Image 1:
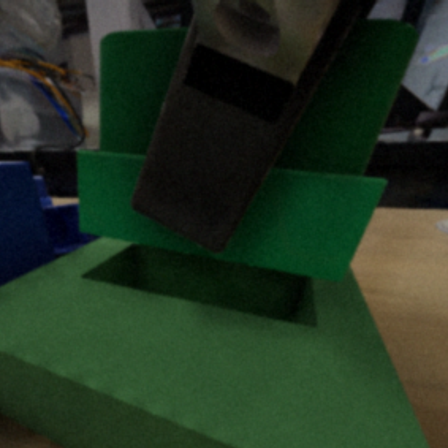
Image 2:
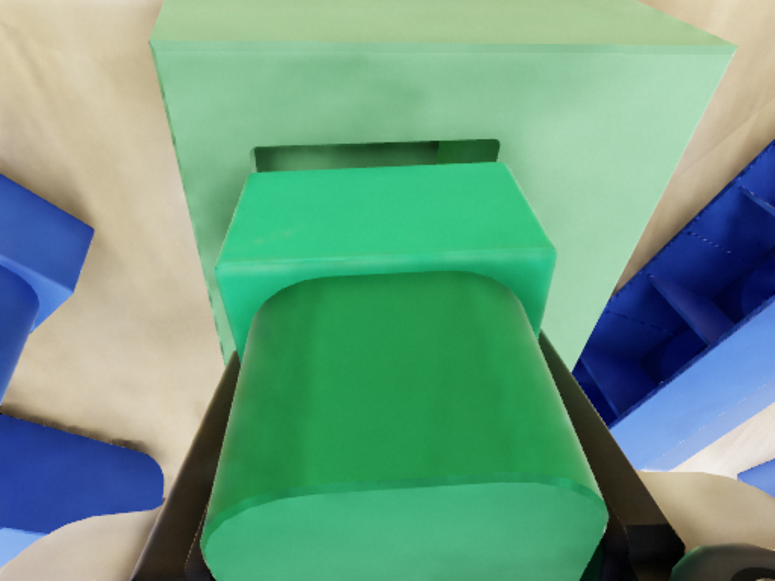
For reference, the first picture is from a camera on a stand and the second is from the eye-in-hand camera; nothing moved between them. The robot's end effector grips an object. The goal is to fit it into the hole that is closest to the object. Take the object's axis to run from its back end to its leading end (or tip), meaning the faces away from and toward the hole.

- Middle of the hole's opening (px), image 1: (196, 272)
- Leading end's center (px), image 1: (204, 243)
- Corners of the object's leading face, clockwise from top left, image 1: (77, 231), (130, 221), (312, 252), (343, 283)
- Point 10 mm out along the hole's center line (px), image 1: (198, 241)
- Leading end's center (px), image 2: (384, 353)
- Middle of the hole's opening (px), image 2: (369, 318)
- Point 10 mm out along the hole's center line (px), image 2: (381, 363)
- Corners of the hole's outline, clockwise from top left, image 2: (248, 146), (502, 138), (435, 412), (284, 435)
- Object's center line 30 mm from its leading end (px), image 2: (399, 550)
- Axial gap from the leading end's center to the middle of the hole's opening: 9.8 mm
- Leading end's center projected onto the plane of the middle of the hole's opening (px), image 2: (372, 310)
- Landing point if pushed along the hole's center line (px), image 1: (202, 273)
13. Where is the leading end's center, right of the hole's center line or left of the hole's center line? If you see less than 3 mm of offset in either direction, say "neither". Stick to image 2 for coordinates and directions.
neither
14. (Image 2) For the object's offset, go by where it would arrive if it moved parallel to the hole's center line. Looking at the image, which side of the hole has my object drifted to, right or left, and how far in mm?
Right, 0.8 mm
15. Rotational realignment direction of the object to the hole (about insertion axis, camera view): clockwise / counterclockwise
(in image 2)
clockwise
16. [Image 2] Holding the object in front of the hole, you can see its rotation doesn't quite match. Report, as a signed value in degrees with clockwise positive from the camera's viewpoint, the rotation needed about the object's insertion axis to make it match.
+5 degrees
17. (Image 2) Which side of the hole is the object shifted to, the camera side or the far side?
The camera side, 1.8 mm.
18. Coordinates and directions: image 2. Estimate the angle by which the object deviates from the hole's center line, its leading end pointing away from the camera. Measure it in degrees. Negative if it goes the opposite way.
6
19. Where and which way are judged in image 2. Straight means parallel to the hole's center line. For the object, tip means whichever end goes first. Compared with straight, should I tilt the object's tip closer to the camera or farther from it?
Closer to the camera.
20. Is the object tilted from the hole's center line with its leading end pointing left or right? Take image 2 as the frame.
Right
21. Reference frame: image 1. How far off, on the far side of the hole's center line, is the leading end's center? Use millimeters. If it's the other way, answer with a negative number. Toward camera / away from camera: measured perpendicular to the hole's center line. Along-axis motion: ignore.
-0.9
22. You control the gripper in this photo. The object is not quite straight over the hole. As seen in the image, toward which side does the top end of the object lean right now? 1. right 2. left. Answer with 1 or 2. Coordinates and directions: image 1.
1
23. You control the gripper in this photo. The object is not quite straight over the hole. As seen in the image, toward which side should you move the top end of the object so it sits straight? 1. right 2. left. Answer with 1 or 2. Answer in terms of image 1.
2
